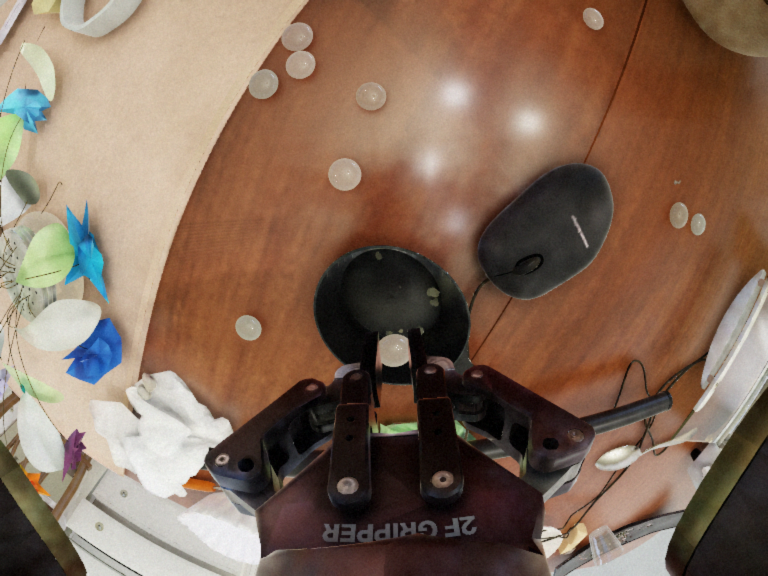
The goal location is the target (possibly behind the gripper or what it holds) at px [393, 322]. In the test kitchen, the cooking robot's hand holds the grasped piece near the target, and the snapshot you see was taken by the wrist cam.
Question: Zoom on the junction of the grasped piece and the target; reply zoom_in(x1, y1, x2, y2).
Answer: zoom_in(250, 180, 560, 490)
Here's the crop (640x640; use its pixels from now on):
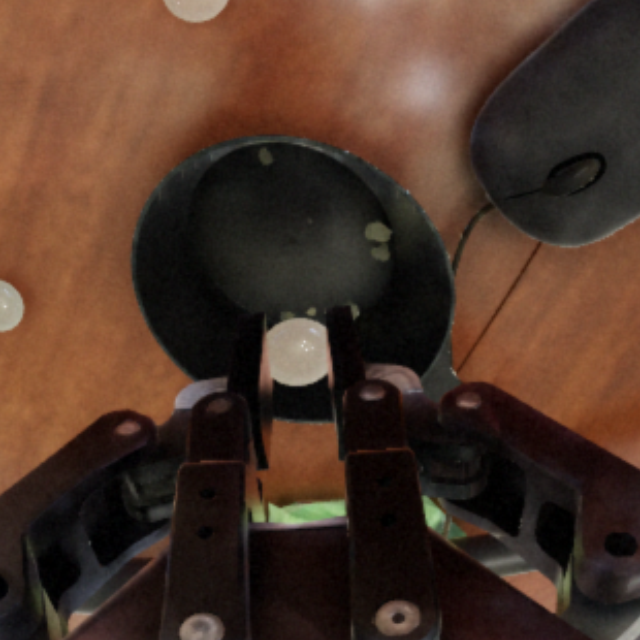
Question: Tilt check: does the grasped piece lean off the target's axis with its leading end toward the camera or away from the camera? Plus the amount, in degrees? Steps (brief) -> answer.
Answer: If it were straight, the grasped piece would be seen about 31° from end-on
It's seen about 37° from end-on
Its rear end leans 37 - 31 = 6° away from the camera, so its leading end points toward the camera
Answer: Toward, 6°
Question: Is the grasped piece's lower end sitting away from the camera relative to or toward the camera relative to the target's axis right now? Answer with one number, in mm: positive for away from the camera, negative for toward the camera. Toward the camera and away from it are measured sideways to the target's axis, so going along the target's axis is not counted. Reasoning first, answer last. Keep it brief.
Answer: Leading end at (297, 342), target at (296, 295)
Gap along the axis ≈ 8.2 mm
Pushed straight in, it lands at (296, 327)
Its miss has a component of 32.5 px away from the camera
Scale that way ≈ 3.24 px/mm
Offset = 32.5 / 3.24 = 10.0 mm
Answer: 10.0
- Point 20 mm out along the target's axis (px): (298, 332)
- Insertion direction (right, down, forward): [0.00, -0.36, 0.93]
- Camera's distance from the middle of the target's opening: 18.5 cm
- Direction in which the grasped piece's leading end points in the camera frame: [-0.01, -0.45, 0.89]
